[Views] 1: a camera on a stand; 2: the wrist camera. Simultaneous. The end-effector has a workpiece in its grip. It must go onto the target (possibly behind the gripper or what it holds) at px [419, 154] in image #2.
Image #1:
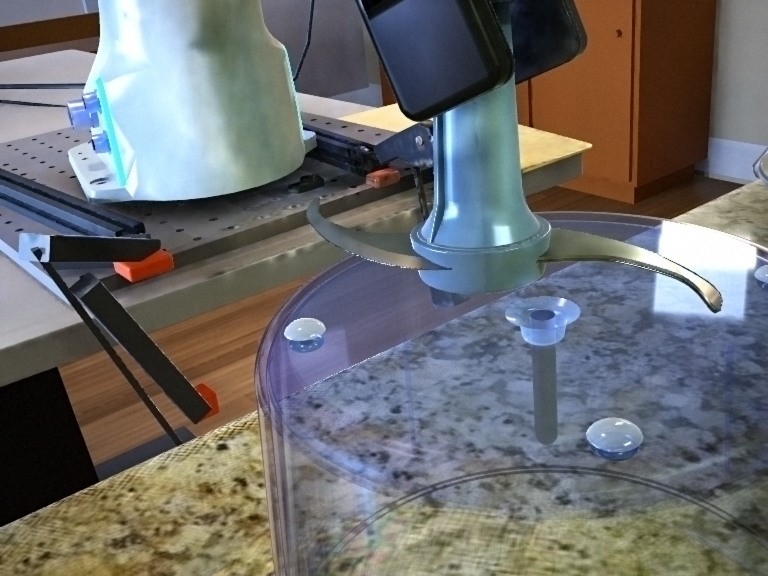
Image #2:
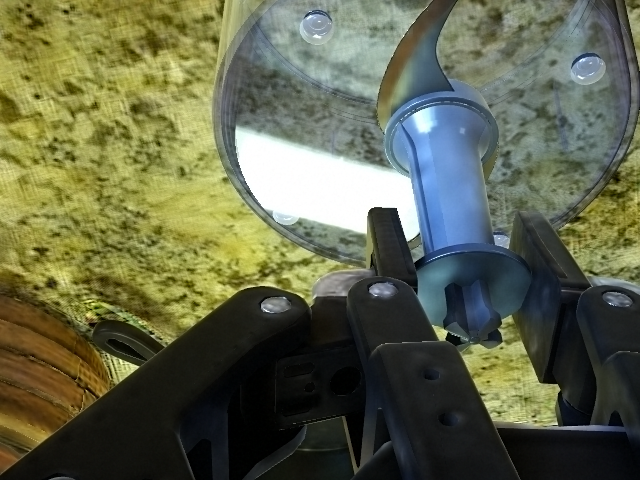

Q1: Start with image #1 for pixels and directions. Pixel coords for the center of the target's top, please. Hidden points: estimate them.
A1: (545, 301)

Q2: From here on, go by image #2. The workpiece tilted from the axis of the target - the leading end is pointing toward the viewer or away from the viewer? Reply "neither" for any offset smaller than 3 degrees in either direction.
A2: neither

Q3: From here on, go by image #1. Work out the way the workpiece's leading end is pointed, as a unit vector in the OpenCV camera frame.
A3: [0.08, 0.93, 0.36]

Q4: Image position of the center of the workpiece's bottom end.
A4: (481, 271)

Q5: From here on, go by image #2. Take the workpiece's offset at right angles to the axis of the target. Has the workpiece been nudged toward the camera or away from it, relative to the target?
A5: Toward it

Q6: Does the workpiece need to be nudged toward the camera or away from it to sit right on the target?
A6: Away from it

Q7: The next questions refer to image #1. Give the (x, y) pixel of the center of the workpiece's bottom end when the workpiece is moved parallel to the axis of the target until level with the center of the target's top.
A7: (482, 284)

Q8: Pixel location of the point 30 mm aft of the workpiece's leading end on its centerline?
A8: (475, 129)

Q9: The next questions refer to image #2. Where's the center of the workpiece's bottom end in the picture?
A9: (436, 118)

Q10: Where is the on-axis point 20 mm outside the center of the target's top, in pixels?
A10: (422, 206)

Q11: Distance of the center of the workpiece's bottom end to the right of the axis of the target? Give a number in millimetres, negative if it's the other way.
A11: 5

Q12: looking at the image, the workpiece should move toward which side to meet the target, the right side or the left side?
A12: the left side

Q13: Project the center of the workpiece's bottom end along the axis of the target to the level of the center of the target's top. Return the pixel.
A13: (436, 111)

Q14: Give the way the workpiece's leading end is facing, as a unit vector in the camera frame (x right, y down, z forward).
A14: [0.00, -0.75, 0.66]

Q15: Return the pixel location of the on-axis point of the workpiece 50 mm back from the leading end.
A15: (461, 267)

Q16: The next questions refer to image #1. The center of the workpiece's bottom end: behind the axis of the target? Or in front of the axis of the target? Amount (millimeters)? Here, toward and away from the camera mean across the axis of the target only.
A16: behind, 9 mm

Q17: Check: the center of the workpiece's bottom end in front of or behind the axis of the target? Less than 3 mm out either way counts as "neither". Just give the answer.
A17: behind
